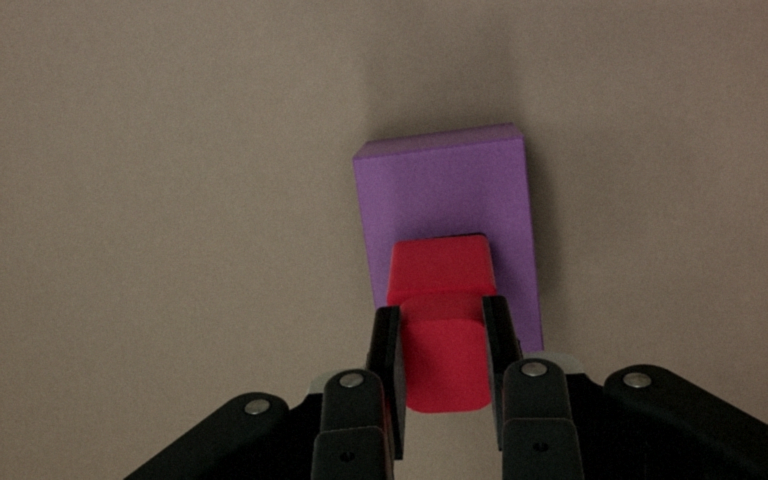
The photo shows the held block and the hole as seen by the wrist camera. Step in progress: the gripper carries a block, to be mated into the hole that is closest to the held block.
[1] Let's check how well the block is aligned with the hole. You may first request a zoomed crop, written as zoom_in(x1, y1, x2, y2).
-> zoom_in(330, 200, 540, 410)
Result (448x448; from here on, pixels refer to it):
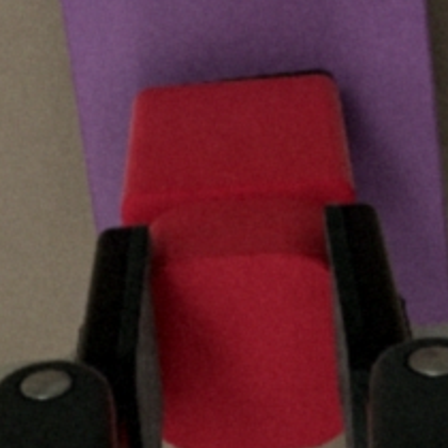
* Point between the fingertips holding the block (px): (241, 284)
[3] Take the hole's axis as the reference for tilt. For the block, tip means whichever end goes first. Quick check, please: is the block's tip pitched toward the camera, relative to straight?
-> Yes
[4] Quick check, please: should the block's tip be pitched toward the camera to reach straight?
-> No
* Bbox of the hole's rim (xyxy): [131, 66, 357, 279]
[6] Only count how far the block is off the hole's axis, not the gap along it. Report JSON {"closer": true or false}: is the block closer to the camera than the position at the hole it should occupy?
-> {"closer": true}
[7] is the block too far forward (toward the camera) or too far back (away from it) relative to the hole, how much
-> too far forward, 2 mm
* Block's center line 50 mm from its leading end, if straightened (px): (239, 302)
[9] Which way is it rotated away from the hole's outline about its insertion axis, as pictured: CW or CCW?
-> CW
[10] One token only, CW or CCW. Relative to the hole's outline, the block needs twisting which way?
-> CCW
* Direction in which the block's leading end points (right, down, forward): [0.07, -0.35, 0.94]
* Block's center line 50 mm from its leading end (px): (246, 338)
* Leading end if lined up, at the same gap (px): (245, 183)
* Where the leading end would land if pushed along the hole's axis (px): (241, 166)
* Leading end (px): (241, 173)
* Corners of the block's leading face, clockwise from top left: (131, 87), (337, 71), (348, 257), (151, 270)
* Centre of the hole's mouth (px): (245, 175)
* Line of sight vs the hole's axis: 18 deg
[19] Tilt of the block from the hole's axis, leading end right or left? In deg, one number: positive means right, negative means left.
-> -1
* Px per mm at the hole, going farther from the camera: 6.1
